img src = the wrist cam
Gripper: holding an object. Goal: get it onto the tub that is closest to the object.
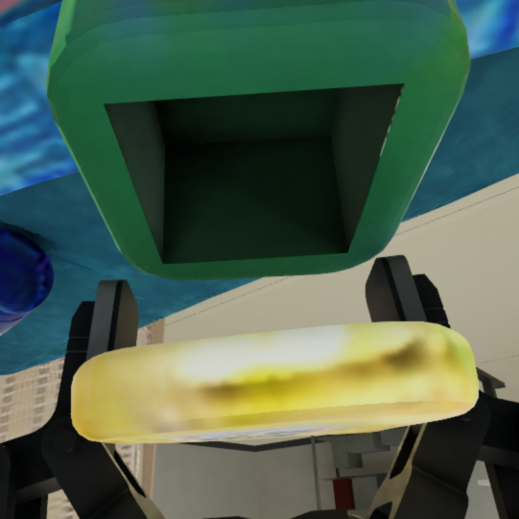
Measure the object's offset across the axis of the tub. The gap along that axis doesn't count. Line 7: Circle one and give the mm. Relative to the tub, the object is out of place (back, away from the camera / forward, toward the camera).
Back, away from the camera, 27.4 mm

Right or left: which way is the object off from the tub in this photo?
It's off to the left.

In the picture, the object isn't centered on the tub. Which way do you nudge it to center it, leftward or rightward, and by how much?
Rightward, 1.0 mm

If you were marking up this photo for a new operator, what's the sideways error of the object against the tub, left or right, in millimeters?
Left, 1.0 mm

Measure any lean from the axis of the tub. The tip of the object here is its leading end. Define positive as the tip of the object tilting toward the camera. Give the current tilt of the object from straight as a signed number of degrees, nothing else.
7
